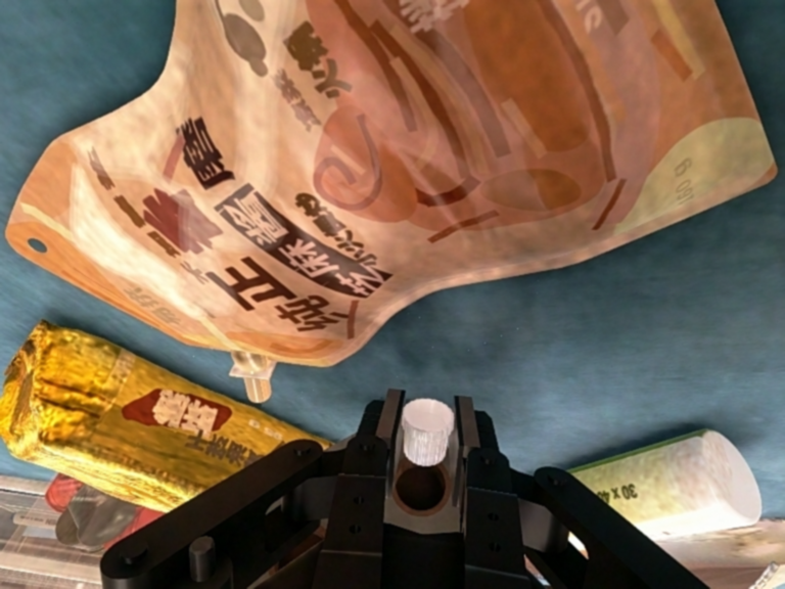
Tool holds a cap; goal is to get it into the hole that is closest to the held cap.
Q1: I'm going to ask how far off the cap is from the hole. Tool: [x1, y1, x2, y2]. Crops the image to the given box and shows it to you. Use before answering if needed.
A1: [350, 390, 490, 530]
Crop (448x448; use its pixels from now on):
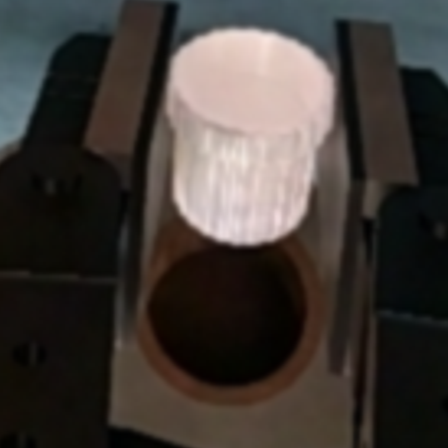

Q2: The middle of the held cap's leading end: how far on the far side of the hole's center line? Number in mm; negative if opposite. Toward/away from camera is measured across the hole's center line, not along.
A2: 3

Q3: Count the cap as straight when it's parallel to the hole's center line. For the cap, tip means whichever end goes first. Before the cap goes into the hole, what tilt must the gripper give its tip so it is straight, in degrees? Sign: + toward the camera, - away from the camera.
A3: -25.6°

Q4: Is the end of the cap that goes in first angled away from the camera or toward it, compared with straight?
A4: toward
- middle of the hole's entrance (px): [226, 301]
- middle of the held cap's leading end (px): [239, 197]
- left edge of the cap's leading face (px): [173, 185]
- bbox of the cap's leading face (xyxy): [172, 150, 307, 248]
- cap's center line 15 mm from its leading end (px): [249, 96]
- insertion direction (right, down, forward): [-0.02, 0.63, 0.78]
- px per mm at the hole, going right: 7.7
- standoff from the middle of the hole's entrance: 28 mm
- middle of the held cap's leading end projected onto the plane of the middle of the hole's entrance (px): [224, 275]
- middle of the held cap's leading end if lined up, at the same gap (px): [242, 225]
